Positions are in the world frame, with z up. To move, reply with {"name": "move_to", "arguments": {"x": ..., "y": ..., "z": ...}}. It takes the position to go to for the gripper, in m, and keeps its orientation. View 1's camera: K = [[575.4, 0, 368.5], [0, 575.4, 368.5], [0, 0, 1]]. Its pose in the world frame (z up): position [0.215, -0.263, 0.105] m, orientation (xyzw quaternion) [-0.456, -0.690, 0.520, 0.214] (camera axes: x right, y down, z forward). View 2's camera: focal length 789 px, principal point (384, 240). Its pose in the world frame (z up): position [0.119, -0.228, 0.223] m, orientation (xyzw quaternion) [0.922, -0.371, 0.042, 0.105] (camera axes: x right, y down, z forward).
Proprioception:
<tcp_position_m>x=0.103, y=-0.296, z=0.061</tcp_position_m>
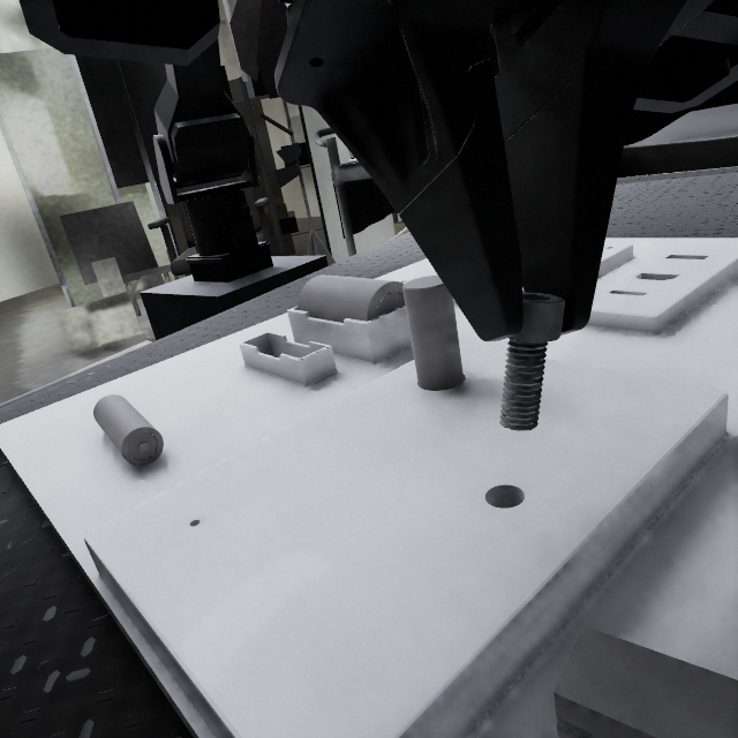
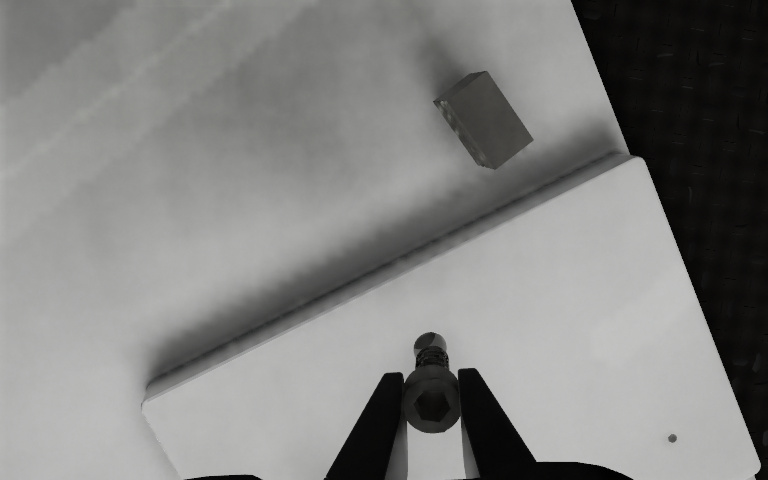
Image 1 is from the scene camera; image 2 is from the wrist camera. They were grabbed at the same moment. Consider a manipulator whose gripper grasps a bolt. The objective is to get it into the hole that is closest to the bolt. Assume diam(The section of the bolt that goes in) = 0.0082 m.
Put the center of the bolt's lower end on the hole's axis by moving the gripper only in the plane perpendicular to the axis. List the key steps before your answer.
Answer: Now at x=0.103, y=-0.296, z=0.061
Move by x=0.001, y=-0.005, z=0.000
x: 0.103 + 0.001 = 0.104
y: -0.296 - 0.005 = -0.301
z: 0.061 + 0.000 = 0.061
Final answer: {"name": "move_to", "arguments": {"x": 0.104, "y": -0.301, "z": 0.061}}
